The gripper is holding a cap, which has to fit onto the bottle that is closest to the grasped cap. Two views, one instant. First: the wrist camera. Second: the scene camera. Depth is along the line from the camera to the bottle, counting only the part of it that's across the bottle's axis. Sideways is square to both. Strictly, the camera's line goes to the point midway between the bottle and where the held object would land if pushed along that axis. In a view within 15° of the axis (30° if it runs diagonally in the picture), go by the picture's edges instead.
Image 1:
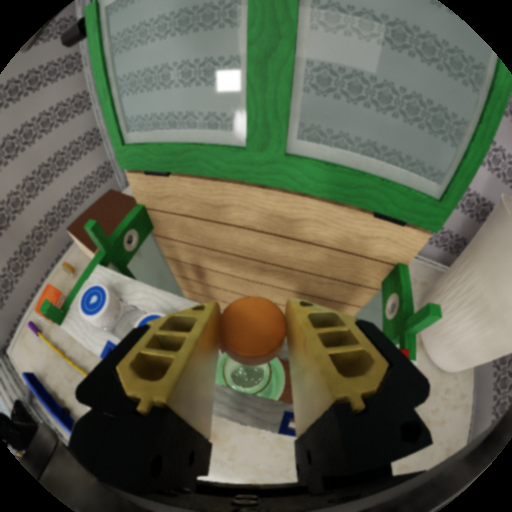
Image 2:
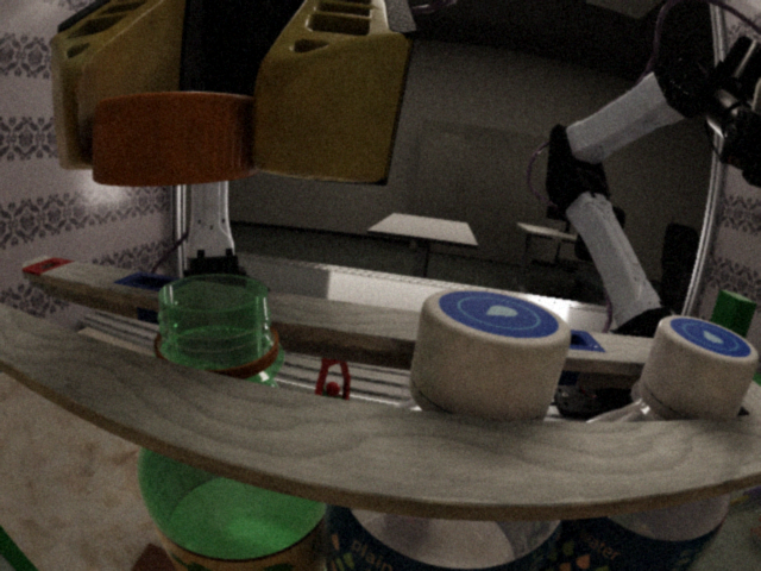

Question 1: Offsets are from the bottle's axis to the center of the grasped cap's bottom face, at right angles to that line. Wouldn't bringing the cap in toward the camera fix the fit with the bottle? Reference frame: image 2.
No
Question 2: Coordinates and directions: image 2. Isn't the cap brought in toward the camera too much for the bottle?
Yes
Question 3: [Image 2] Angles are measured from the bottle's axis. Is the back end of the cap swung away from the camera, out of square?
No
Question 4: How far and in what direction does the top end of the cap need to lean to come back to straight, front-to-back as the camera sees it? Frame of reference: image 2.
6.8° away from the camera
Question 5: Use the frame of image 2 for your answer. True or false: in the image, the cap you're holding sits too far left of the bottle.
True
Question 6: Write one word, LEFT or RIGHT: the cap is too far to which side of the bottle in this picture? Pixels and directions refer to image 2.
LEFT
